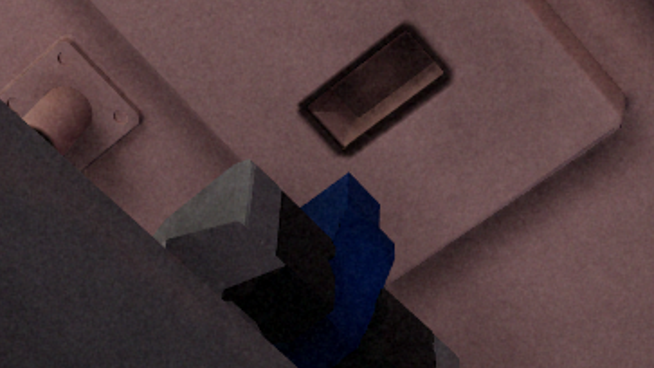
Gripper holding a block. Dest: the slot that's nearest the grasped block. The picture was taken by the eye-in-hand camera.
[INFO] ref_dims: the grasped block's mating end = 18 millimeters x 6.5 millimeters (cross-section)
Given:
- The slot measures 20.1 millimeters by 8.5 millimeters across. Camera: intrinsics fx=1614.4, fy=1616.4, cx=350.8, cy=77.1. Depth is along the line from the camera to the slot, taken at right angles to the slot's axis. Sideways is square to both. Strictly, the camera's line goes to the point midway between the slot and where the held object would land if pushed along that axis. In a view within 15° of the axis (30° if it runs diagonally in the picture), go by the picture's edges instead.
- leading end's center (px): [313, 225]
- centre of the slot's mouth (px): [373, 91]
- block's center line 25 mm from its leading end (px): [301, 343]
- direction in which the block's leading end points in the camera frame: [0.03, -0.46, 0.88]
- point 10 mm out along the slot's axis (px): [359, 121]
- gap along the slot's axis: 27.4 mm
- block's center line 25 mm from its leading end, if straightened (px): [264, 330]
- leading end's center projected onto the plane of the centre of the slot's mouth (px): [356, 133]
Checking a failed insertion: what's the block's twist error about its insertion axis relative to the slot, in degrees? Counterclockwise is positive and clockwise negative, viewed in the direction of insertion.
-2°
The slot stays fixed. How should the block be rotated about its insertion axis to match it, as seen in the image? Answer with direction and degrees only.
counterclockwise 2 degrees
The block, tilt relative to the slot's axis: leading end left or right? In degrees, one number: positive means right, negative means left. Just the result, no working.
-11
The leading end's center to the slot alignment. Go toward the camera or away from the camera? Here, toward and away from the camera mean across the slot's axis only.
toward
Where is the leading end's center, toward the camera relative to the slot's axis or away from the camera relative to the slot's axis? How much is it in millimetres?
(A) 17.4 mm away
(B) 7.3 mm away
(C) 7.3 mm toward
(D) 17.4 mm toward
B
